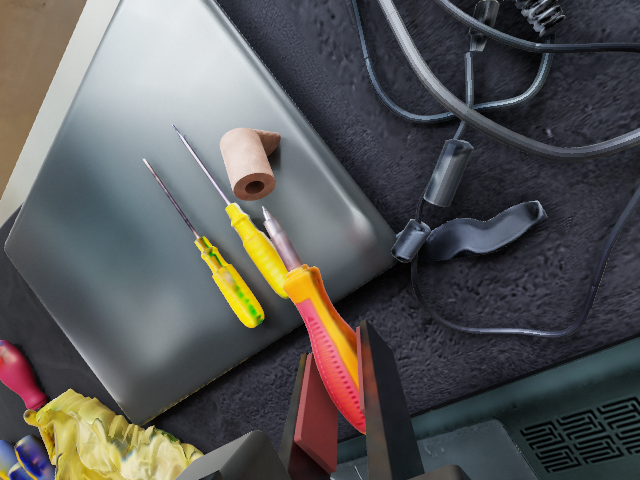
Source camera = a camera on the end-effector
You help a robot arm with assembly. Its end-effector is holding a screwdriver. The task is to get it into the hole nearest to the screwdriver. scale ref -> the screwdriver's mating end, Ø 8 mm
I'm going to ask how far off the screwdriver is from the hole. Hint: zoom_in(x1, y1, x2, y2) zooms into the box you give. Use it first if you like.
zoom_in(210, 170, 320, 280)
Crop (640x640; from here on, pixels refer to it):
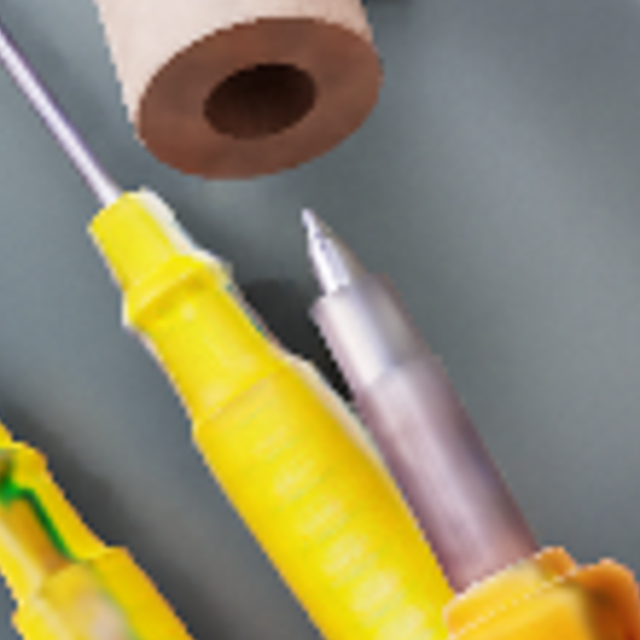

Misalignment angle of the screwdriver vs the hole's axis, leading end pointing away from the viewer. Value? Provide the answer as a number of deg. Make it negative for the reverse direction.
-16

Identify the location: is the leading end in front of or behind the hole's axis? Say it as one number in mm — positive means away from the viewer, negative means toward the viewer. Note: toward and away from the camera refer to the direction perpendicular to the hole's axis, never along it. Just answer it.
+5.8

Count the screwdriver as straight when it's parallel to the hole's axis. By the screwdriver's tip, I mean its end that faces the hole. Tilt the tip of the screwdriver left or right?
Right

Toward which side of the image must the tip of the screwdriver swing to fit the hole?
Right
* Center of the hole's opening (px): (261,101)
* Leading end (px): (306,211)
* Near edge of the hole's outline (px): (249,66)
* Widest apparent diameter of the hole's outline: 116 px
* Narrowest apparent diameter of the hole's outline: 71 px
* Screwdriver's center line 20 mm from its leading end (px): (418,419)
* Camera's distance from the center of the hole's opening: 15.7 cm
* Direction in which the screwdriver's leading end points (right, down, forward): [-0.48, -0.87, 0.14]
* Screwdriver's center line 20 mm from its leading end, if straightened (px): (374,413)
